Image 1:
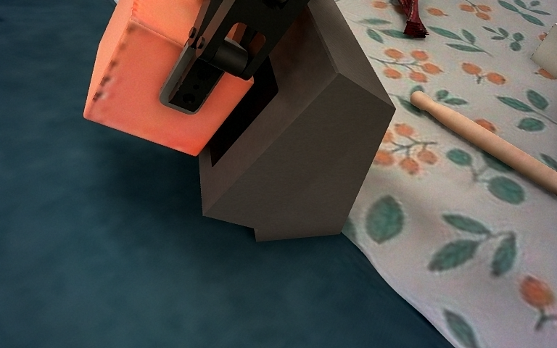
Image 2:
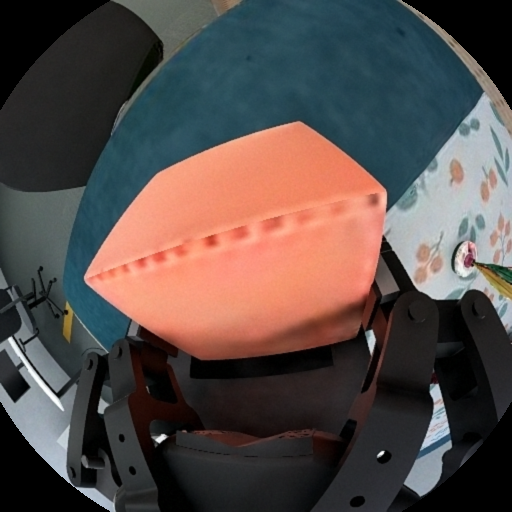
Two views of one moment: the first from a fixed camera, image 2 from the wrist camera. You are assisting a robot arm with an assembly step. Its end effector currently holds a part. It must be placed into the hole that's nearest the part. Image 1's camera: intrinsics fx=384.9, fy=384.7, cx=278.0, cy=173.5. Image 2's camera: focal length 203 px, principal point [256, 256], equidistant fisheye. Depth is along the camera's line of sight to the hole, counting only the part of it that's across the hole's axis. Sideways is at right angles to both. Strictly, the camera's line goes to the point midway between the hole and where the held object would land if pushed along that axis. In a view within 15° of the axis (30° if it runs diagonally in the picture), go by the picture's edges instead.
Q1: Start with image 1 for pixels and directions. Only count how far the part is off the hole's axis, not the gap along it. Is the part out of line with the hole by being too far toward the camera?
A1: No
